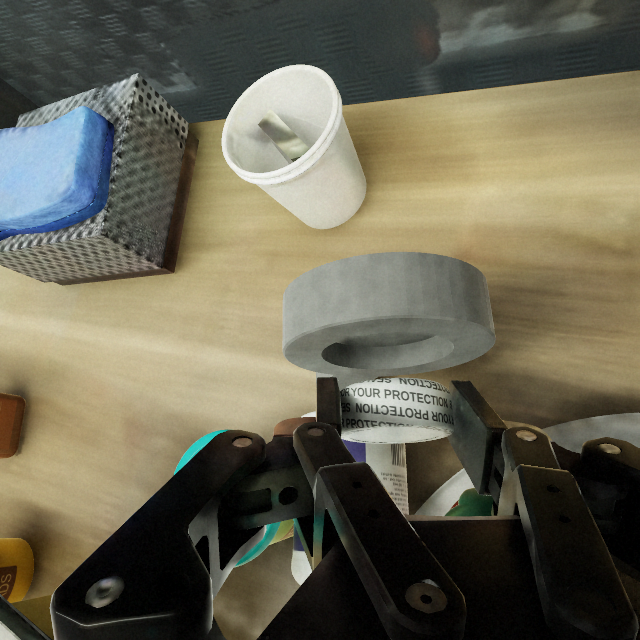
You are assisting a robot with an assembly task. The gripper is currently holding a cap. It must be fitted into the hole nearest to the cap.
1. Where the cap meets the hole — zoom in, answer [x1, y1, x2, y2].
[260, 260, 490, 490]
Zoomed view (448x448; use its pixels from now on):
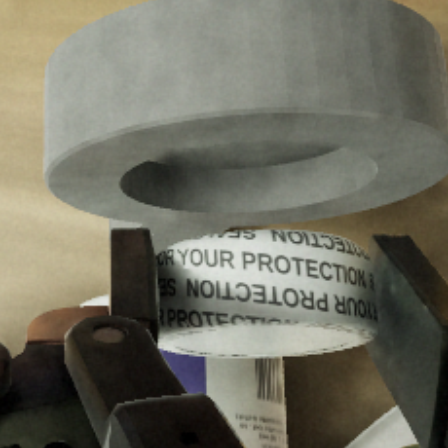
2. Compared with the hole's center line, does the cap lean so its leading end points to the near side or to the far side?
far side
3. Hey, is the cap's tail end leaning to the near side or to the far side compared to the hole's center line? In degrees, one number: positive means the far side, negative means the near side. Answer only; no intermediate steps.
-2.9
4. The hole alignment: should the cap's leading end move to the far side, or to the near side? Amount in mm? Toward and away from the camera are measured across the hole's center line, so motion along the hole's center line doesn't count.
near side, 6.1 mm
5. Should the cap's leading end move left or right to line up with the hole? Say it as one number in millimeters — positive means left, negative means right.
+0.9
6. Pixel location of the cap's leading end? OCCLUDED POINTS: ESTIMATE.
(257, 256)
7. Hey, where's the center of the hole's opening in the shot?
(246, 181)
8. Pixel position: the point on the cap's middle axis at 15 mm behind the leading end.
(262, 340)
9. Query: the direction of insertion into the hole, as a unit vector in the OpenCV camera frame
[-0.02, -0.94, 0.34]
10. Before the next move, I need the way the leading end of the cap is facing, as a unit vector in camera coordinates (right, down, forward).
[-0.01, -0.92, 0.39]
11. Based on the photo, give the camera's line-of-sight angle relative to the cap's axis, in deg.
75.9°
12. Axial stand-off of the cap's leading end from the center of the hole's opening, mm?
12.4 mm
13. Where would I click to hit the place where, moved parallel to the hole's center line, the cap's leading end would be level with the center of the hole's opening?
(252, 190)
